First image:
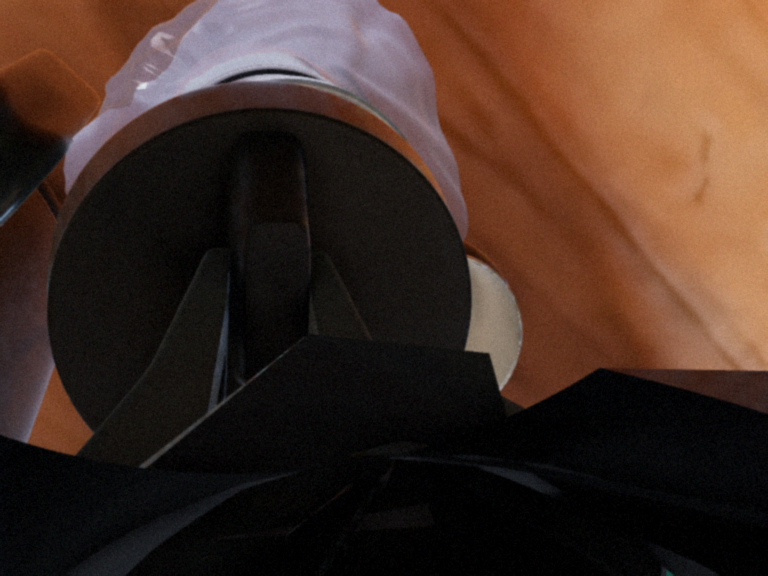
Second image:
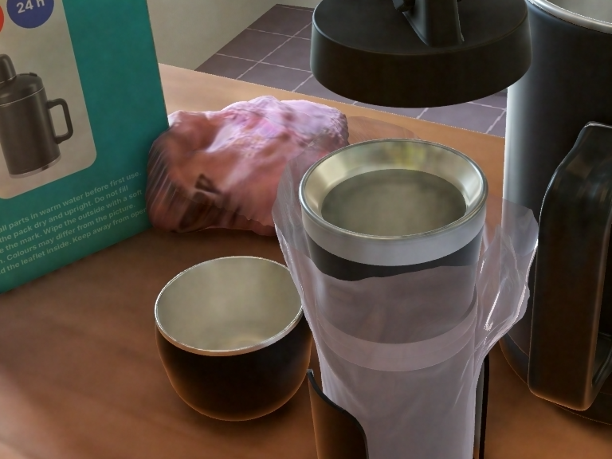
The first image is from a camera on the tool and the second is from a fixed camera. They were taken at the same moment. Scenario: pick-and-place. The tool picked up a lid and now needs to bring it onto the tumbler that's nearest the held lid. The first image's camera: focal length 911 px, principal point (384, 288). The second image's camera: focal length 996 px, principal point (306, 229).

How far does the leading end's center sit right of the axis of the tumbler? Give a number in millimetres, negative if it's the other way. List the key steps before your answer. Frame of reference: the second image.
Leading end at (419, 57), tumbler at (392, 184)
Gap along the axis ≈ 50.8 mm
Pushed straight on, it lands at (420, 184)
Its miss has a component of 28.4 px right
Scale that way ≈ 2.73 px/mm
Offset = 28.4 / 2.73 = 10.4 mm
Answer: 10.4

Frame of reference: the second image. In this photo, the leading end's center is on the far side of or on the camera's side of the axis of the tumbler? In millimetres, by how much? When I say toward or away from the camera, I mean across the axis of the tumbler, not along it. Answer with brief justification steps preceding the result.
The second image: leading end at (419, 57), tumbler at (392, 184)
The first image: leading end at (262, 286), tumbler at (290, 227)
Let g be the gap along the axis, d the offset away from the second image's camera, and s the offset to the right in the second image
s ≈ 10.4 mm
In the second image it looks 42.6 mm out along the axis: 0.84 g + 0.54 d - 0.01 s = 42.6
In the first image it looks 8.5 mm out along the axis: 0.28 g + 0.8 d - 0.53 s = 8.5
Solving: g = 51.1 mm, d = -0.4 mm
Answer: Camera's side, 0.4 mm

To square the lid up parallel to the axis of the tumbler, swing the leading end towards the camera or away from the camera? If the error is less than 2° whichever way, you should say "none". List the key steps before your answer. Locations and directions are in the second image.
Leading end at (419, 57)
10 mm back along its center line: (419, 29)
If it were straight, that would be at (419, 29)
The difference has a component of 0.1 px away from the camera
At about 1.24 px/mm, that's 0.1 / 1.24 = 0.1 mm
Its rear end leans asin(0.1 / 10) = 1° that way, so its leading end points towards the camera
Answer: none
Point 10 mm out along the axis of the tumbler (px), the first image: (294, 239)
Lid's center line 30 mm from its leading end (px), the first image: (275, 352)
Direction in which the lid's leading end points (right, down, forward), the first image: [-0.19, -0.34, 0.92]
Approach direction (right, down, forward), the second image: [0.07, 0.82, 0.57]
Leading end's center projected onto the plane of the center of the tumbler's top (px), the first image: (248, 215)
